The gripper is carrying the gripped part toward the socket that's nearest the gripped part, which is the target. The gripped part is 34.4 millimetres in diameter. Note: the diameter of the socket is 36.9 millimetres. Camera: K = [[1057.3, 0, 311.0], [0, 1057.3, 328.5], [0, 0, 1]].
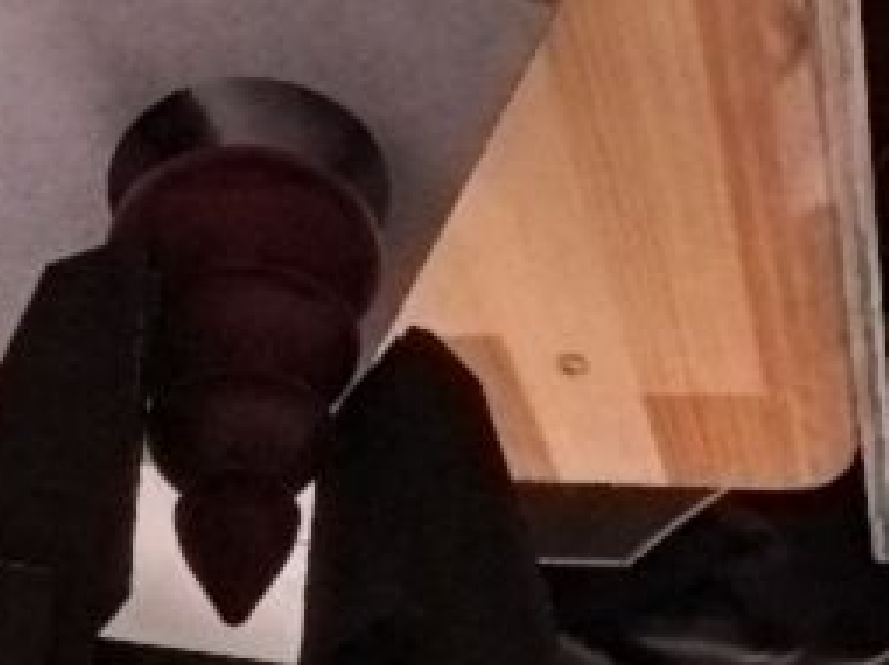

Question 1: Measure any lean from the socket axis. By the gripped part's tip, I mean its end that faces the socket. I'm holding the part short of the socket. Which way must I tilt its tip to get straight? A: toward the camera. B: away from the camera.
B
